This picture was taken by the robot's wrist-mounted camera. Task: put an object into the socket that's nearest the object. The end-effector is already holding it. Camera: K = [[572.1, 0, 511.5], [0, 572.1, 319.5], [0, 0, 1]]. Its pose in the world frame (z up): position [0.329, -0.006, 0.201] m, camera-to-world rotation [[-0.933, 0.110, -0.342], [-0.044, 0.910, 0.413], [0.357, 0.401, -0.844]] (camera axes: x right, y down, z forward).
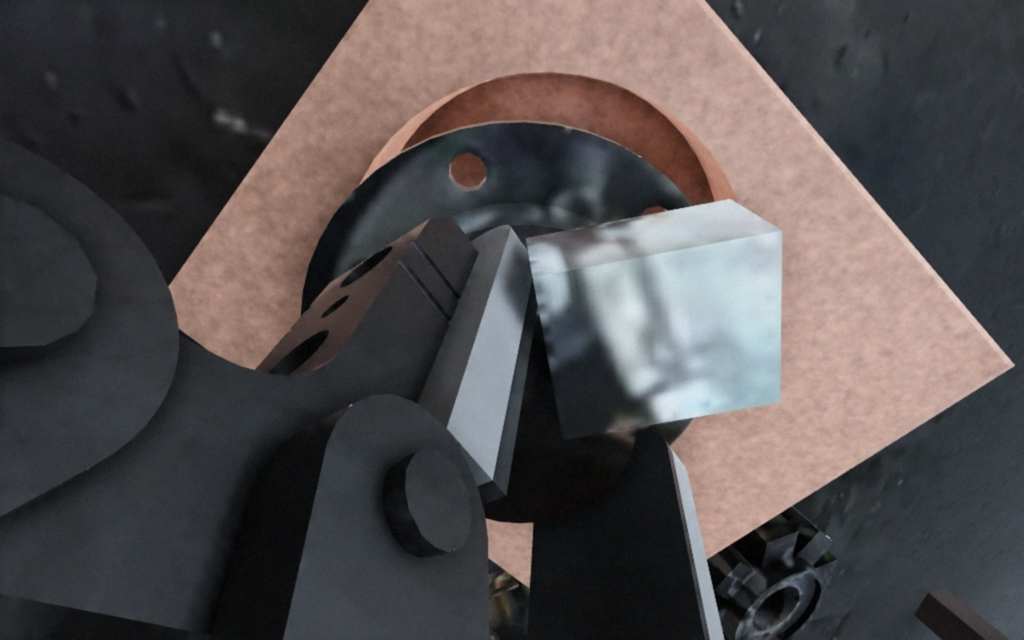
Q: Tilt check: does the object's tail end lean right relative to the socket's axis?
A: yes

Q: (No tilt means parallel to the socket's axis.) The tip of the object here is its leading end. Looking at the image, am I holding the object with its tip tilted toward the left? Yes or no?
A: Yes

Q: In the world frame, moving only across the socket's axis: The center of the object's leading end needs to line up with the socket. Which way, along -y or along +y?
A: -y

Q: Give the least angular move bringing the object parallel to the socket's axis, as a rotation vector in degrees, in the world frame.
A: [0, 6, 0]

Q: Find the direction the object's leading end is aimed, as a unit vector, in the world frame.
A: [-0.33, -0.01, -0.94]

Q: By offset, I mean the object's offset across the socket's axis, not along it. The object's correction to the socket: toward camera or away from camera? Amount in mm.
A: Toward camera, 4.4 mm.

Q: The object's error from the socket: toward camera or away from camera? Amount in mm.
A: Away from camera, 4.4 mm.

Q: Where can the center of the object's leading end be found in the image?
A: (516, 334)

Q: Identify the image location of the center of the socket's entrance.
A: (539, 291)

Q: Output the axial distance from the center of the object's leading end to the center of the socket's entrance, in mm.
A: 9.8

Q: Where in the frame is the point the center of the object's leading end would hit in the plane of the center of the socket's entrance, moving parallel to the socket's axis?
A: (519, 311)

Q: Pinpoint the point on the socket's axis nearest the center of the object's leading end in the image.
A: (537, 312)
